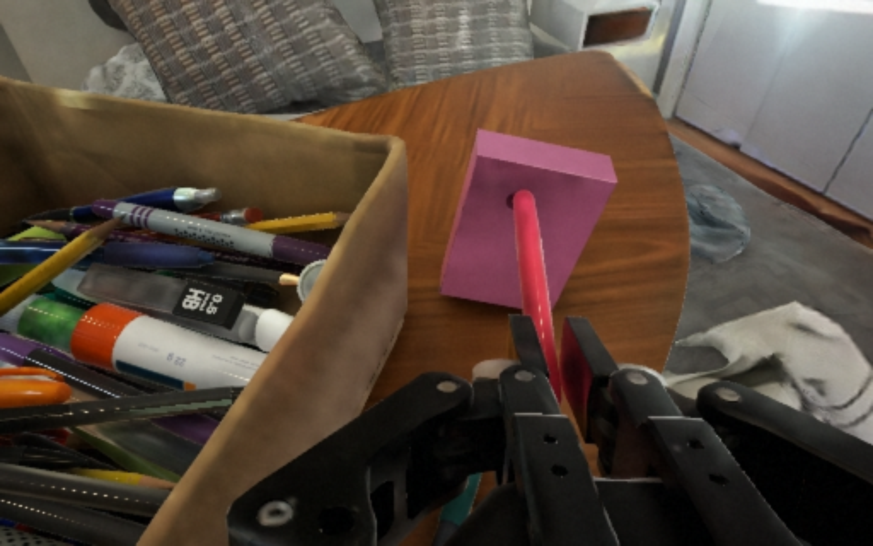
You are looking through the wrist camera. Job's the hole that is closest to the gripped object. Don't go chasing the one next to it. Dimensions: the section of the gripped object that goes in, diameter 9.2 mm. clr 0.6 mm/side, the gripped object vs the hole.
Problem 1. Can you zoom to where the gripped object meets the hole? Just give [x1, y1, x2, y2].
[430, 130, 610, 310]
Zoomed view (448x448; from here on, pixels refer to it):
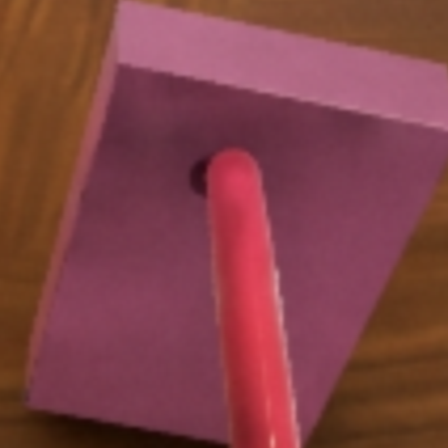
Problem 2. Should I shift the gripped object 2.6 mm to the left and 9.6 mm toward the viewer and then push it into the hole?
Not yet. That move goes the wrong way. Swing the gripped object's back end 4° toward the viewer, pivoting on its leading end. Shift the gripped object 2.6 mm to the left and 9.6 mm away from the viewer. Then push it straight in.
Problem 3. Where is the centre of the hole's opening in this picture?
(217,177)
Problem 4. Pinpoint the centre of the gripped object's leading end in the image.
(231,163)
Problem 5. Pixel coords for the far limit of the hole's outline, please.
(219,200)
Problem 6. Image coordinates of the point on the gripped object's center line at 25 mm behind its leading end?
(243,264)
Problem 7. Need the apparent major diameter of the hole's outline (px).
58
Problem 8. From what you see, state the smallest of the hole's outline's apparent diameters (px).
46
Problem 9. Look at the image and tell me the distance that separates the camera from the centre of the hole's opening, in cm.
24.3 cm
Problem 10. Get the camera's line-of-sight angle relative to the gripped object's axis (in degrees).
39
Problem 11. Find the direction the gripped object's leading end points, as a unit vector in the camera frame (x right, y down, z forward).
[0.04, -0.73, 0.68]
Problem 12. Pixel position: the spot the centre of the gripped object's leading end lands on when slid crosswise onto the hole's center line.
(219,209)
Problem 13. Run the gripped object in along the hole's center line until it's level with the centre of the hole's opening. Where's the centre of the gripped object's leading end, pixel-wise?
(229,132)
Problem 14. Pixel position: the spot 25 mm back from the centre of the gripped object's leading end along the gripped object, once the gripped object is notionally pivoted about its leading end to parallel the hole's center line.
(238,257)
